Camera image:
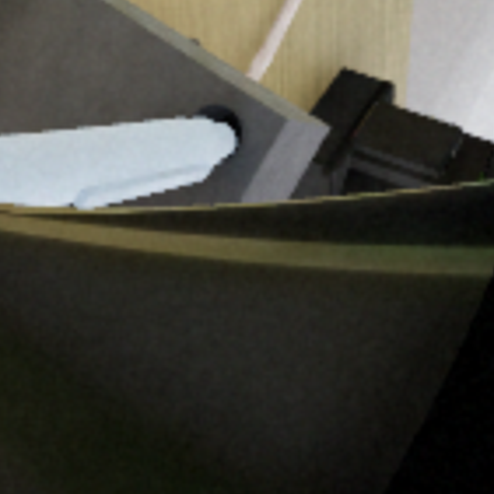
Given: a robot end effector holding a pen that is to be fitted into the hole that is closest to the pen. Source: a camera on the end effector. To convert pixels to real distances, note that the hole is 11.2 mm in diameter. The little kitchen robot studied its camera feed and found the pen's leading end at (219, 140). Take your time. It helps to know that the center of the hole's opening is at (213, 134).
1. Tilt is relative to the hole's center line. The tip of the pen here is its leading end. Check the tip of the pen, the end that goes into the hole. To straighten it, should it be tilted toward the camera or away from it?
Toward the camera

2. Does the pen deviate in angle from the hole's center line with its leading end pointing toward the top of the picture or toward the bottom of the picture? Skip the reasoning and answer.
up

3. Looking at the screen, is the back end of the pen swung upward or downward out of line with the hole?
downward

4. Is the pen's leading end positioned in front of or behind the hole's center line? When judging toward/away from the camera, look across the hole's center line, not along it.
in front

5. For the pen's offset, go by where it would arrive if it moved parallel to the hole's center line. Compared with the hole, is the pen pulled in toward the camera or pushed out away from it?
Pulled in
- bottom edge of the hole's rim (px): (209, 164)
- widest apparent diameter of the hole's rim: 60 px
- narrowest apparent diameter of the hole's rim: 54 px
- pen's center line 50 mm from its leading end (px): (67, 166)
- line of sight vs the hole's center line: 25°
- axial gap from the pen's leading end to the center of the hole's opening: 1.5 mm
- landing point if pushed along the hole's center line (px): (223, 140)
